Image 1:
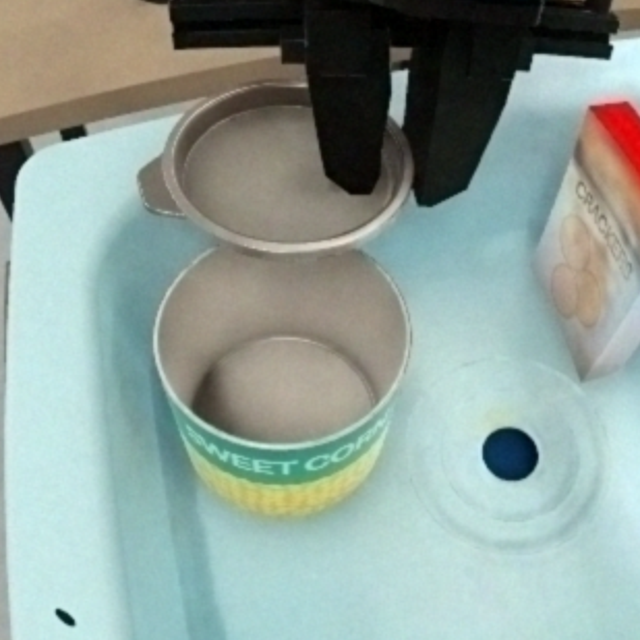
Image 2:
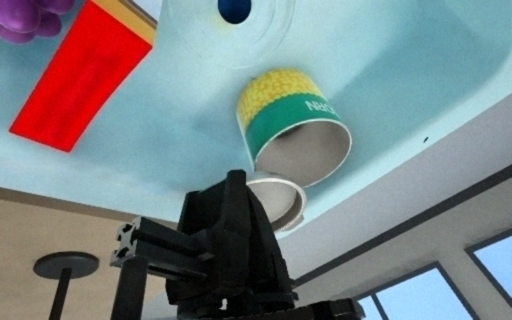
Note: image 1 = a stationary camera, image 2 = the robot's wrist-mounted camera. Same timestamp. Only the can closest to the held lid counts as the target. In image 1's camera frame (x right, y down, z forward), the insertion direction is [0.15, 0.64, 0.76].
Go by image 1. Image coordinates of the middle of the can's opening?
(281, 326)
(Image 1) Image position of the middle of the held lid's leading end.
(288, 177)
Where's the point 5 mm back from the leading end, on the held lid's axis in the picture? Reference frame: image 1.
(288, 163)
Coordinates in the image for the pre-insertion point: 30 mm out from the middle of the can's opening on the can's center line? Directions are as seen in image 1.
(278, 242)
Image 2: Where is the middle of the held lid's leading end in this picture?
(251, 202)
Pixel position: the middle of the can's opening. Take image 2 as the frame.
(303, 160)
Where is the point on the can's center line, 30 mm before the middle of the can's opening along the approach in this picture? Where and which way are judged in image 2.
(324, 202)
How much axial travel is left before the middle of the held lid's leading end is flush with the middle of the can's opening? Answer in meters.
0.010 m
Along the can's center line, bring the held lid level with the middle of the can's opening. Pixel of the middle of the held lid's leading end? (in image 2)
(248, 188)
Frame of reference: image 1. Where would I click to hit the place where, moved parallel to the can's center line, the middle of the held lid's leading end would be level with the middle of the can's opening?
(289, 205)
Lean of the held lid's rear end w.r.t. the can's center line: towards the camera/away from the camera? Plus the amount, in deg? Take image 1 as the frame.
towards, 0.9 degrees
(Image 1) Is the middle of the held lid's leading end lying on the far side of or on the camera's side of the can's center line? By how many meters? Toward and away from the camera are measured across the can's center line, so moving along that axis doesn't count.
far side, 0.038 m
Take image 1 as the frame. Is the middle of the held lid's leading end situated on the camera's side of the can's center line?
no
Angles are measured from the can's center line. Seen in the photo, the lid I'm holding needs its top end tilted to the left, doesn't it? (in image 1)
Yes
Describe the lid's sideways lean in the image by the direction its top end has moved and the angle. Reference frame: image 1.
Right, 2.7°
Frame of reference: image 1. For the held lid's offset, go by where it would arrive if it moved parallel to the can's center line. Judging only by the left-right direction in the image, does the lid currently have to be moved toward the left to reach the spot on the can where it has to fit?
Yes
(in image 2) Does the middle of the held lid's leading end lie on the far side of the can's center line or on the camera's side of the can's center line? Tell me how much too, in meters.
far side, 0.008 m
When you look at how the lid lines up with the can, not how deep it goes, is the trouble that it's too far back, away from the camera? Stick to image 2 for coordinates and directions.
Yes
